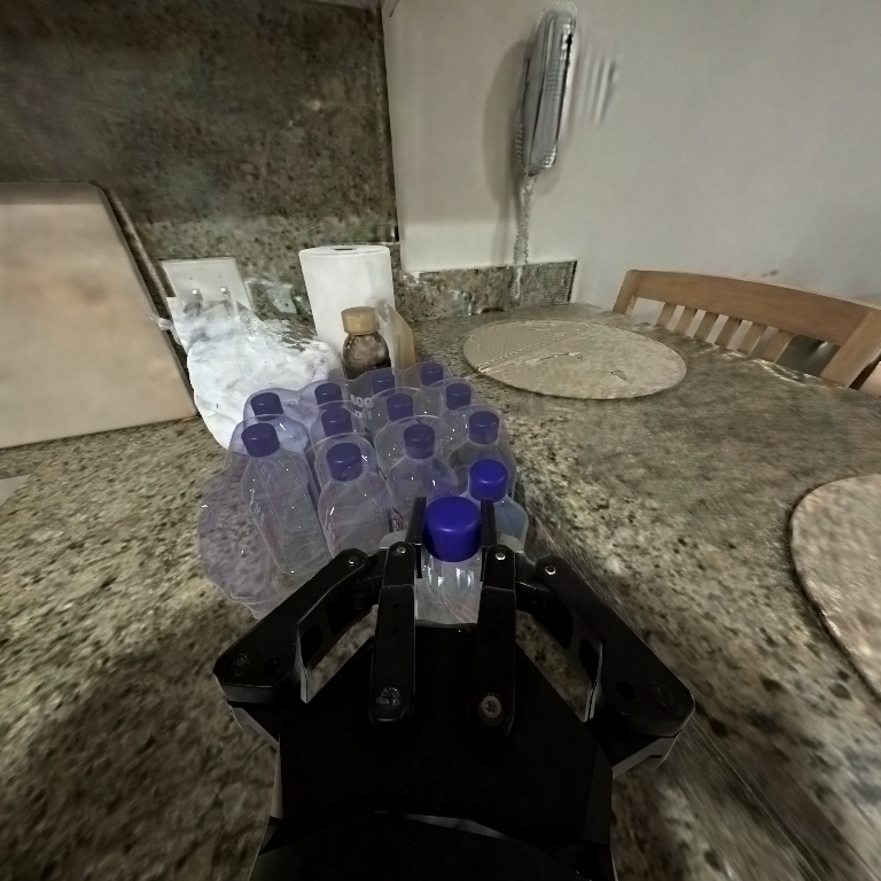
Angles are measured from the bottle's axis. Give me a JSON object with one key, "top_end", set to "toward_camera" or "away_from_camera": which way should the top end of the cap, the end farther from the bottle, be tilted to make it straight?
{"top_end": "toward_camera"}

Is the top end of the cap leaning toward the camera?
No

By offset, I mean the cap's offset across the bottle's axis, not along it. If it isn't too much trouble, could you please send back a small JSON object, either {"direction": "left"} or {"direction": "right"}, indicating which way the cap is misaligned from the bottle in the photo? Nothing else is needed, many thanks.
{"direction": "right"}

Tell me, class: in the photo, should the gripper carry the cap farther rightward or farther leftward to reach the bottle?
It should carry it farther leftward.
